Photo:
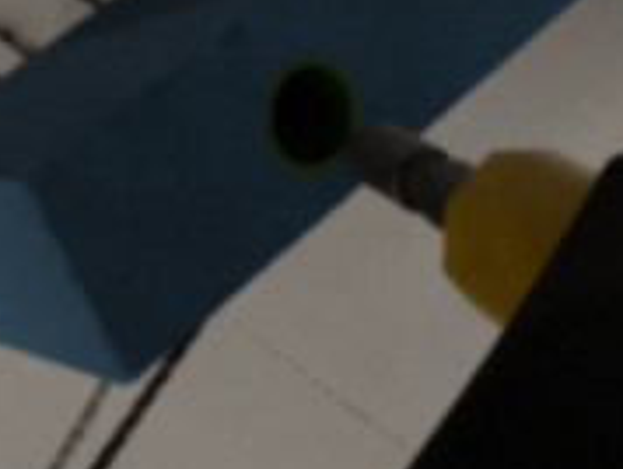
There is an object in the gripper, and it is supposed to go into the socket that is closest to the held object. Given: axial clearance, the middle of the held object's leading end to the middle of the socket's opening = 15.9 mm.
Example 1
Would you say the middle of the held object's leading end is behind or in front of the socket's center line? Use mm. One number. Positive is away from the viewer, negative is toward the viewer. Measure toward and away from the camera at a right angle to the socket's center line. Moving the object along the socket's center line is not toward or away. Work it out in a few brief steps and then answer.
Leading end at (356, 141), socket at (312, 115)
Gap along the axis ≈ 15.9 mm
Pushed straight in, it lands at (260, 130)
Its miss has a component of 50.4 px toward the viewer
Scale that way ≈ 8.1 px/mm
Offset = 50.4 / 8.1 = 6.2 mm
Answer: -6.2
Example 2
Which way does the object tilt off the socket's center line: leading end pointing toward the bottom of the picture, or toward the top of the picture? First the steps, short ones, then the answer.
Leading end at (356, 141)
30 mm back along its center line: (518, 232)
If it were straight, that would be at (582, 167)
The difference has a component of 70.9 px toward the bottom of the picture
At about 12.86 px/mm, that's 70.9 / 12.86 = 5.5 mm
Its rear end leans asin(5.5 / 30) = 11° that way, so its leading end points toward the top of the picture
Answer: up
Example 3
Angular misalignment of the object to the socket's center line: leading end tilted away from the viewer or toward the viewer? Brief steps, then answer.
Leading end at (356, 141)
30 mm back along its center line: (518, 232)
If it were straight, that would be at (582, 167)
The difference has a component of 50.2 px toward the viewer
At about 9.3 px/mm, that's 50.2 / 9.3 = 5.4 mm
Its rear end leans asin(5.4 / 30) = 10° that way, so its leading end points away from the viewer
Answer: away
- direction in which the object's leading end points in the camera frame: [-0.38, -0.05, 0.93]
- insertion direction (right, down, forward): [-0.56, 0.10, 0.82]
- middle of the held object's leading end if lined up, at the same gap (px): (410, 125)
